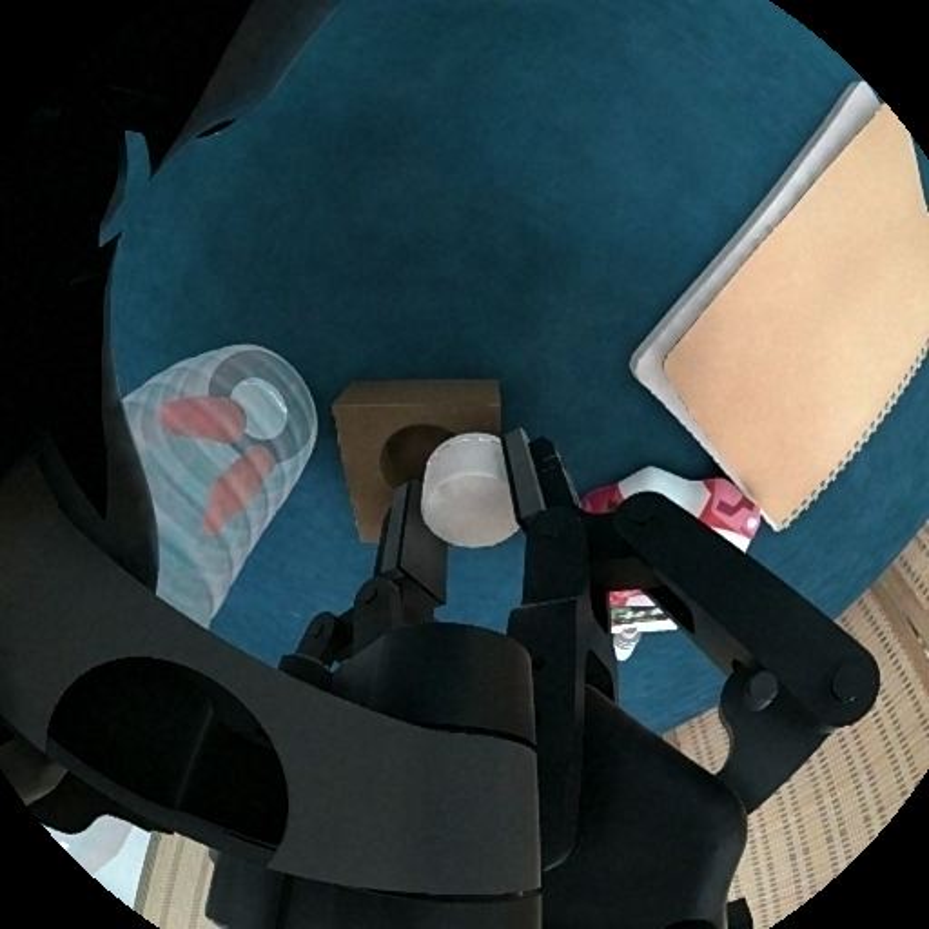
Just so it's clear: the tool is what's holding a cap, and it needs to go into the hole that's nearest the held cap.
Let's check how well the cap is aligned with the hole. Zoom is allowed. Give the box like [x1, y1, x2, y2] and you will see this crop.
[330, 300, 630, 600]
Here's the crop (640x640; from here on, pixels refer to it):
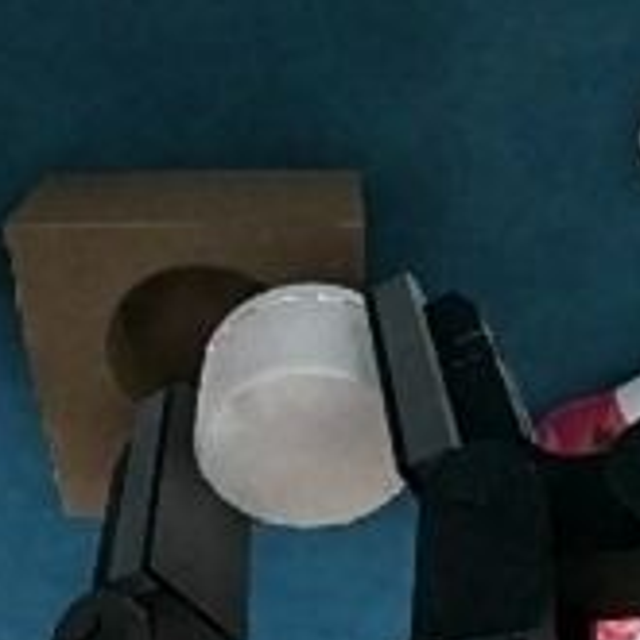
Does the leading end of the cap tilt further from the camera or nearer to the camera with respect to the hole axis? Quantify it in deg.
5° nearer
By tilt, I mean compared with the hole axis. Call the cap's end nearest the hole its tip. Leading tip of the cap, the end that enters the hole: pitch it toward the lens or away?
Away
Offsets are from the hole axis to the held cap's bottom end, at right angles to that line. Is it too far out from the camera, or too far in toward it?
Too far in toward the camera, 3.8 mm.
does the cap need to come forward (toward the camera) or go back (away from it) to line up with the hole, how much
back, 3.8 mm
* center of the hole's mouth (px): (204, 354)
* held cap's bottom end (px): (306, 368)
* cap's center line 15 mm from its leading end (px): (309, 433)
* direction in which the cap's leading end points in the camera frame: [-0.01, -0.60, 0.80]
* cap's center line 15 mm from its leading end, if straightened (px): (304, 425)
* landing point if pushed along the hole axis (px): (307, 349)
